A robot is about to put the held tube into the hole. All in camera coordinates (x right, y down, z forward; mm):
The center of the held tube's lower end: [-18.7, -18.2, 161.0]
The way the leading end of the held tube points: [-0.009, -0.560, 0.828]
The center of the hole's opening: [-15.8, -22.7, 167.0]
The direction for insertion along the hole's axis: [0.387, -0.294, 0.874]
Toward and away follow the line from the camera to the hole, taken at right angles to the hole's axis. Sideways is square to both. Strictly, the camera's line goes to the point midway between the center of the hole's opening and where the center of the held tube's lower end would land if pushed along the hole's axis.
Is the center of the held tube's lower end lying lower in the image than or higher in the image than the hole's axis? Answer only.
Lower
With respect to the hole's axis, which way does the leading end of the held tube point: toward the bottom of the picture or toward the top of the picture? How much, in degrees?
23 degrees up
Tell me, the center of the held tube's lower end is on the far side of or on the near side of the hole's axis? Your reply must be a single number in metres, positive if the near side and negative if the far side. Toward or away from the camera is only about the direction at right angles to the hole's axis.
-0.0007
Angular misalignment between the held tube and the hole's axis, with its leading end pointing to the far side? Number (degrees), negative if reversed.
16
